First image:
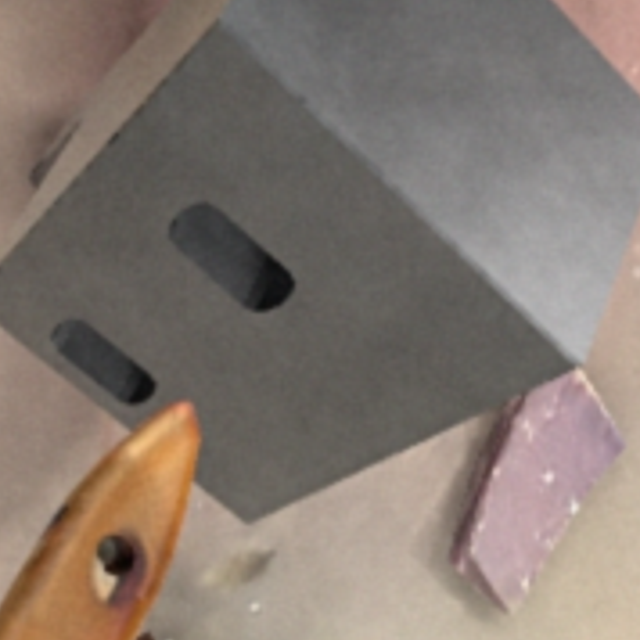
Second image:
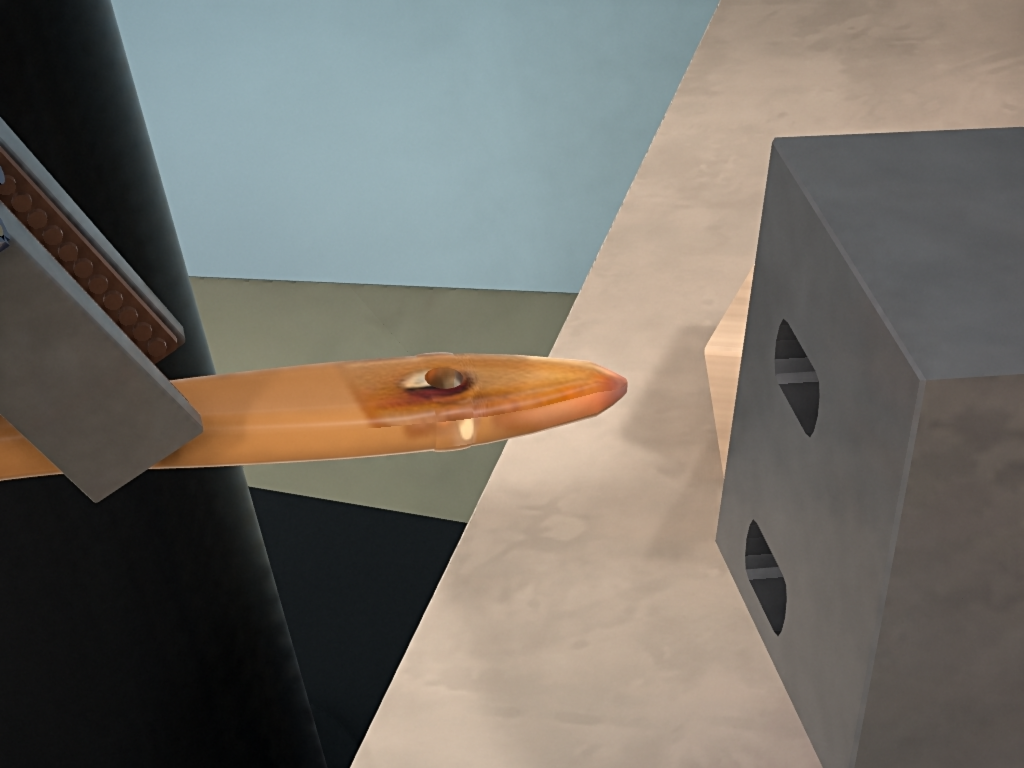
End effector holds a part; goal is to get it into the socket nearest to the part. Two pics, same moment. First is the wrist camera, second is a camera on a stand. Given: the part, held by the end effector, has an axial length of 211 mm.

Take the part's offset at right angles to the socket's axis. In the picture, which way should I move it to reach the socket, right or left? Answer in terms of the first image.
left
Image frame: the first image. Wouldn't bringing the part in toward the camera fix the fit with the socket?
No
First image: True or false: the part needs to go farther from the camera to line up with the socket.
True
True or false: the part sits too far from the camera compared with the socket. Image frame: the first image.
False
